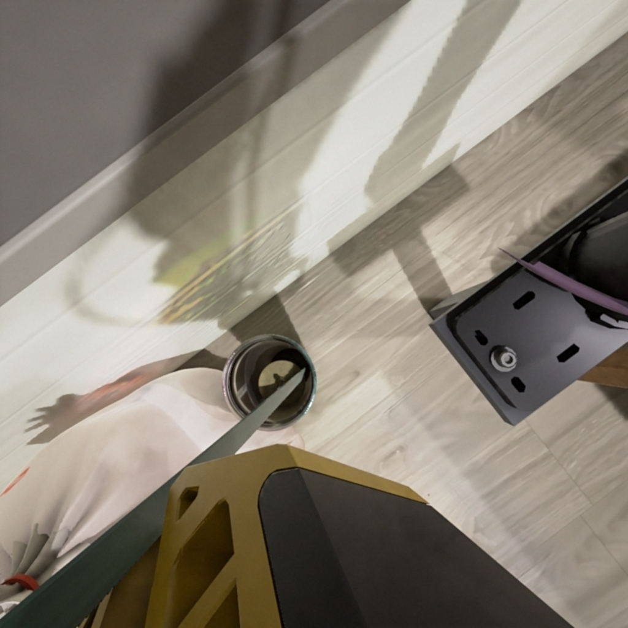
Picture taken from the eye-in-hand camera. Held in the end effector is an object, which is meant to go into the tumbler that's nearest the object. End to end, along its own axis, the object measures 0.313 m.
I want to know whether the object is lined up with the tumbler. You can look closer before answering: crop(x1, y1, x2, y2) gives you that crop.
crop(180, 240, 440, 500)
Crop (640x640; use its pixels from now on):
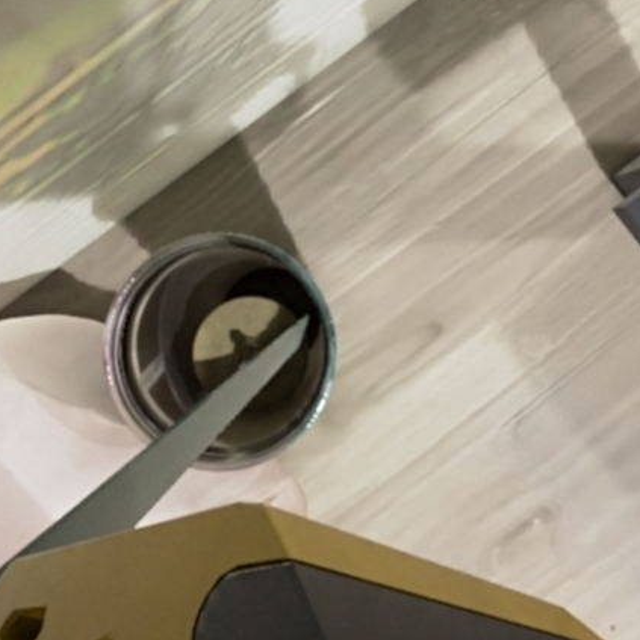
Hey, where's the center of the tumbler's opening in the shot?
(217, 351)
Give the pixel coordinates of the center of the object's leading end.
(304, 327)
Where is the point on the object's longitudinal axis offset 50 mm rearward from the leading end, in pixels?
(288, 343)
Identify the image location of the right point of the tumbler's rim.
(330, 351)
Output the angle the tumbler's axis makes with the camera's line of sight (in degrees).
13.1°
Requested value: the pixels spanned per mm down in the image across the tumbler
2.6
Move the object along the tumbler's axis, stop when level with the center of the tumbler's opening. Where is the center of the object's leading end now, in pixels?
(305, 327)
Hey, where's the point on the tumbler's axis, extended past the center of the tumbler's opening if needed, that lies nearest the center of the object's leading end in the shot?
(215, 352)
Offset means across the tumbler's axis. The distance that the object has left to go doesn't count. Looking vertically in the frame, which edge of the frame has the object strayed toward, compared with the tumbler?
The top edge
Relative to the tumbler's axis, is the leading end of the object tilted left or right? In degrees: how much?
Right, 0.5°
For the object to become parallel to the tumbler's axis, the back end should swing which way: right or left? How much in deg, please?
Right, 0.5°
